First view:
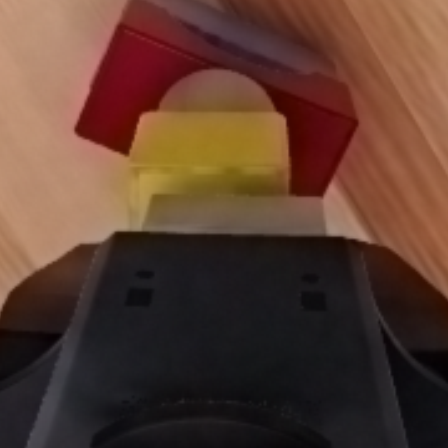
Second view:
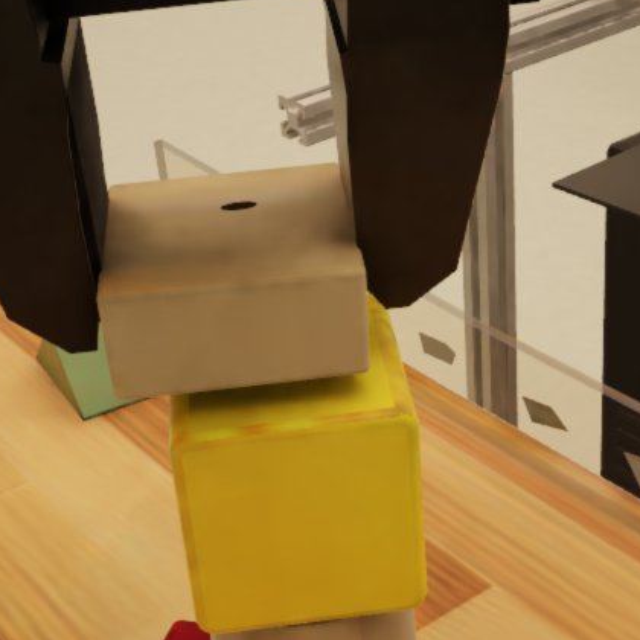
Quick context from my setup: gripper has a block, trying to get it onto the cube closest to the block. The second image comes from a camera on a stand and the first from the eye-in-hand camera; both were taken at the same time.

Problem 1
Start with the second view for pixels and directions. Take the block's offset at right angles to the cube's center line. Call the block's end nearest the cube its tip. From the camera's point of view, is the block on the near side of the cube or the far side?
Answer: The far side.
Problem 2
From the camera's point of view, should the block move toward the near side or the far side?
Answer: Toward the near side.
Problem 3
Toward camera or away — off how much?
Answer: 3.4 mm away from the camera.
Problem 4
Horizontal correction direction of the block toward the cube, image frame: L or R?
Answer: R
